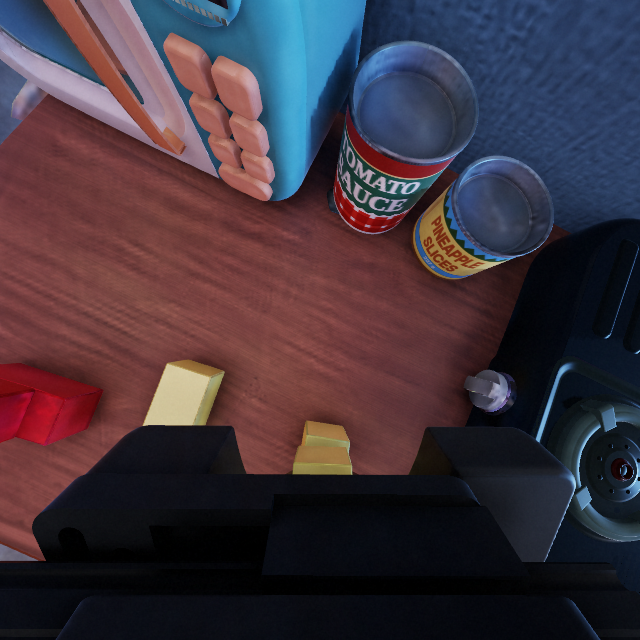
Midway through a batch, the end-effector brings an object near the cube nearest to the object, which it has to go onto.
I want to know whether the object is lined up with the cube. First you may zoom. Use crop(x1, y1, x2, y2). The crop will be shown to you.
crop(270, 410, 400, 540)
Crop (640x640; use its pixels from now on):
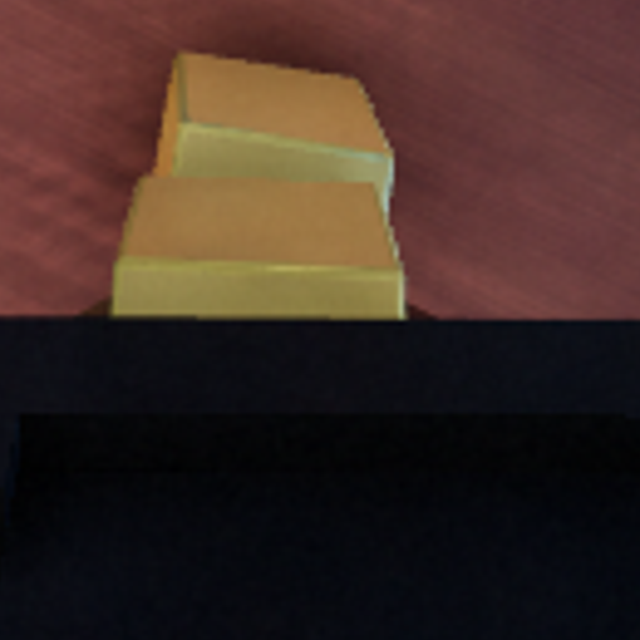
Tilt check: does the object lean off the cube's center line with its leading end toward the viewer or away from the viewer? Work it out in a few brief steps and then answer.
If it were straight, the object would be seen about 27° from end-on
It's seen about 20° from end-on
Its tail end leans 27 - 20 = 7° toward the viewer, so its leading end points away from the viewer
So: away
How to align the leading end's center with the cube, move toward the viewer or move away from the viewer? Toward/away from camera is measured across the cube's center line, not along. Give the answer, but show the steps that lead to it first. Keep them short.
Leading end at (253, 302), cube at (269, 256)
Gap along the axis ≈ 5.4 mm
Pushed straight on, it lands at (249, 280)
Its miss has a component of 18.7 px away from the viewer
Scale that way ≈ 8.09 px/mm
Offset = 18.7 / 8.09 = 2.3 mm
So: toward
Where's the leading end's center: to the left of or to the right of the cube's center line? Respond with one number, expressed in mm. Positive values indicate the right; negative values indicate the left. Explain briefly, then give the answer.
Leading end at (253, 302), cube at (269, 256)
Gap along the axis ≈ 5.4 mm
Pushed straight on, it lands at (249, 280)
Its miss has a component of 23.0 px to the left
Scale that way ≈ 7.84 px/mm
Offset = 23.0 / 7.84 = 2.9 mm
So: -2.9
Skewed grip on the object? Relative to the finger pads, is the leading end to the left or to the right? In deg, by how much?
Hard to tell from this view: somewhere between 20° left and 20° right. A closer look or another angle would help.
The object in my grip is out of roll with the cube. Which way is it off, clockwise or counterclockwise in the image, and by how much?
Counterclockwise, by 8°.
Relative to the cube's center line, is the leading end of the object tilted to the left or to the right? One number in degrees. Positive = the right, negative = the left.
3
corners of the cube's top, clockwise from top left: (177, 120), (398, 154), (361, 393), (136, 361)
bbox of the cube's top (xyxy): [136, 120, 398, 393]
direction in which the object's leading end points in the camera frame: [0.00, 0.19, 0.98]
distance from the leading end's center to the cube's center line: 3.7 mm
